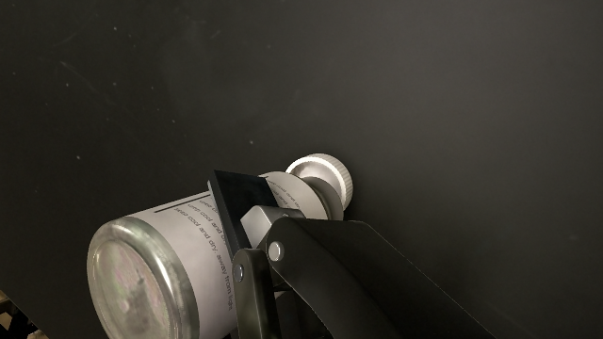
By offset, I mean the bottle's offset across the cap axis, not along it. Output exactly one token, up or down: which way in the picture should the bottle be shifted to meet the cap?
up
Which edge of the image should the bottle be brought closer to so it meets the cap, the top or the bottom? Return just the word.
top
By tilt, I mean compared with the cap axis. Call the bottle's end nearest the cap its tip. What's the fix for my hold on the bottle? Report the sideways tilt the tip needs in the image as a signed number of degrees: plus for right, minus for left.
-10°
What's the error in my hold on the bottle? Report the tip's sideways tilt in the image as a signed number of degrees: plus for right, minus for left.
10°
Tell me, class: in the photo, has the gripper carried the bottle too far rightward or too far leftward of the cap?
It has carried it too far rightward.
